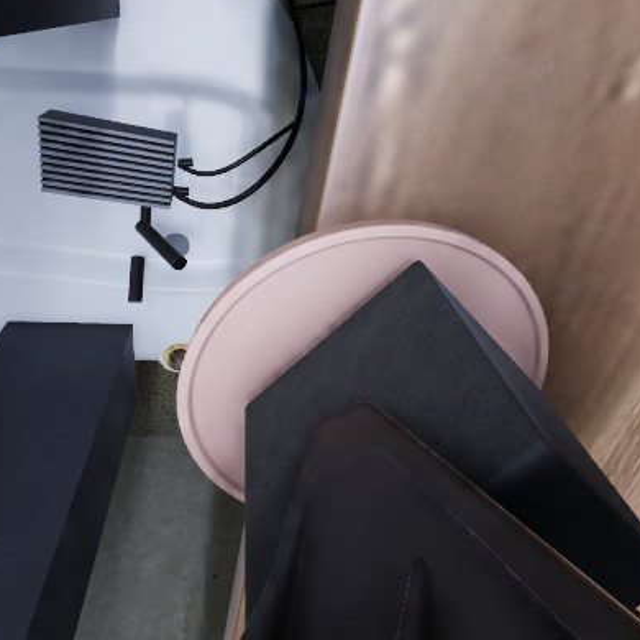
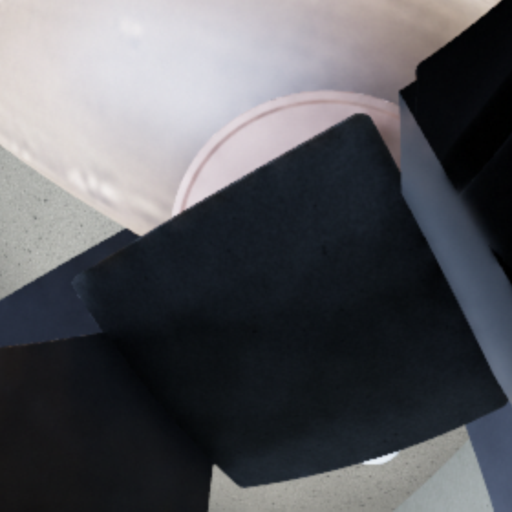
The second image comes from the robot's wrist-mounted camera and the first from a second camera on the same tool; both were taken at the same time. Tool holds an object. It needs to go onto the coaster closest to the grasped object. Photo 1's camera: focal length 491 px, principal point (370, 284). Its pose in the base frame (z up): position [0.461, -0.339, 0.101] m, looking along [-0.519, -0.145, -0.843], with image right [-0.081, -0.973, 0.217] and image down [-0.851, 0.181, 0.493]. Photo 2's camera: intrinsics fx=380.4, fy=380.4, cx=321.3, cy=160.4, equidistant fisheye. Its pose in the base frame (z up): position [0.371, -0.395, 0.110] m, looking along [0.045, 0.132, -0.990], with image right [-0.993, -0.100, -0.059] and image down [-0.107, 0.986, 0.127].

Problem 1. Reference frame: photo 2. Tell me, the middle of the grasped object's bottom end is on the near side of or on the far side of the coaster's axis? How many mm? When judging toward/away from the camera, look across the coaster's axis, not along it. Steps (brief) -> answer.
Photo 2: leading end at (316, 247), coaster at (326, 261)
Photo 1: leading end at (399, 394), coaster at (374, 395)
Let g be the gap along the axis, d the offset away from photo 2's camera, and s the offset to the right in photo 2
s ≈ -3.5 mm
In photo 2 it looks -3.5 mm out along the axis: 0.38 g + 0.92 d + 0.04 s = -3.5
In photo 1 it looks 1.6 mm out along the axis: 0.7 g - 0.14 d + 0.7 s = 1.6
Solving: g = 4.7 mm, d = -5.6 mm
So: 5.6 mm to the near side

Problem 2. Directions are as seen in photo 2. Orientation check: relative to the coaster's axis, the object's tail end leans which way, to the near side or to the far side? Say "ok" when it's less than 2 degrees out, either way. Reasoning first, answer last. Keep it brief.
Leading end at (316, 247)
50 mm back along its center line: (286, 359)
If it were straight, that would be at (291, 361)
The difference has a component of 0.2 px to the near side
At about 5.09 px/mm, that's 0.2 / 5.09 = 0.0 mm
Its tail end leans asin(0.0 / 50) = 0° that way
So: ok
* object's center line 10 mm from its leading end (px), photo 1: (411, 423)
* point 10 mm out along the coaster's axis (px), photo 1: (383, 424)
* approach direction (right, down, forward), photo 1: [-0.22, -0.49, 0.84]
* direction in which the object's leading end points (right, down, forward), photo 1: [-0.22, -0.48, 0.85]
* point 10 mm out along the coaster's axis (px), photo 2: (324, 275)
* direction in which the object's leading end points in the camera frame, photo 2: [0.07, -0.12, 0.99]
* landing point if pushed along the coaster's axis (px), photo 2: (317, 241)
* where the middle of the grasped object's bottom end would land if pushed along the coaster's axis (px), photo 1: (395, 381)
